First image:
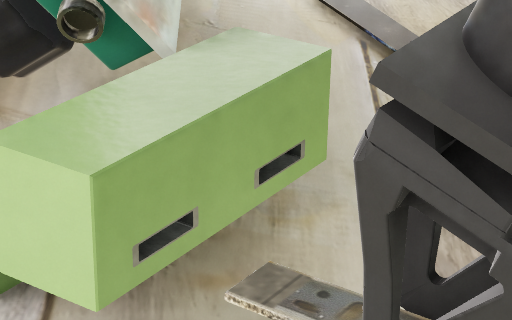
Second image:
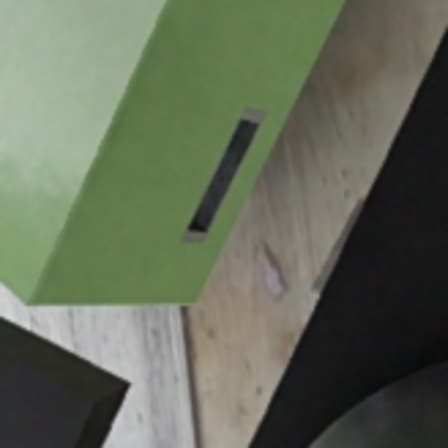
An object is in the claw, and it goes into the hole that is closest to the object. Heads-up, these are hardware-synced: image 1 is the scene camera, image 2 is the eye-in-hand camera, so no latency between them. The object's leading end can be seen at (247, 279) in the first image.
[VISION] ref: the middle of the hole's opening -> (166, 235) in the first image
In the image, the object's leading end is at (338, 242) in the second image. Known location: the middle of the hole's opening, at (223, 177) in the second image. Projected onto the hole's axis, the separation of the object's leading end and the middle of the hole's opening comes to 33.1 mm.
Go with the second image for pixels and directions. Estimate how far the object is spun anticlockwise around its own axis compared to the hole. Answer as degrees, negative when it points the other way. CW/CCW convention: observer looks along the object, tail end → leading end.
-1

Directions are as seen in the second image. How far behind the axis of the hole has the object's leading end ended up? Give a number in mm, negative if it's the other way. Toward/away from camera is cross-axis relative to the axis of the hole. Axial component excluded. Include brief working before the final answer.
The second image: leading end at (338, 242), hole at (223, 177)
The first image: leading end at (247, 279), hole at (166, 235)
Let g be the gap along the axis, d the offset away from the second image's camera, and s the offset downward in the second image
s ≈ -3.0 mm
In the second image it looks 29.7 mm out along the axis: 0.78 g + 0.62 d + 0.01 s = 29.7
In the first image it looks 4.8 mm across the axis (down is positive): 0.95 d + 0.33 s = 4.8
Solving: g = 33.3 mm, d = 6.1 mm
Answer: 6.1

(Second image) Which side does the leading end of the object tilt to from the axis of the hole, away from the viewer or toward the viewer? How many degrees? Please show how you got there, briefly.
If it were straight, the object would be seen about 60° from end-on
It's seen about 61° from end-on
Its tail end leans 61 - 60 = 1° away from the viewer, so its leading end points toward the viewer
Answer: toward, 1°

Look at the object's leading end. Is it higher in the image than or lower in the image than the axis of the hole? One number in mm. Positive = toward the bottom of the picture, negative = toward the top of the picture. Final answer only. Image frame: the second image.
-3.0

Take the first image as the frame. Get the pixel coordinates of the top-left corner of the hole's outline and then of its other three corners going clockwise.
(138, 244), (193, 210), (193, 227), (138, 262)

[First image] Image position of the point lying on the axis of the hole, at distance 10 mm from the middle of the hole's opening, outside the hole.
(189, 244)

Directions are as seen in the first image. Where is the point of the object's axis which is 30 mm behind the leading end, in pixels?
(324, 309)

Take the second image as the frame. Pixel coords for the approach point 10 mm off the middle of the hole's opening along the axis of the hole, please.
(251, 196)

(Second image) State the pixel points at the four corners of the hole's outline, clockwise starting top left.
(241, 118), (259, 123), (206, 232), (186, 230)

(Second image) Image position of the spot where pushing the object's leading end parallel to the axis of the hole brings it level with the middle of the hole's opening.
(243, 176)

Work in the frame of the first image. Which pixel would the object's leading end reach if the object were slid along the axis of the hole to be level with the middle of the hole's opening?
(169, 251)

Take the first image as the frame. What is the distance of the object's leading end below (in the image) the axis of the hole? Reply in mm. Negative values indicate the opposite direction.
4.8
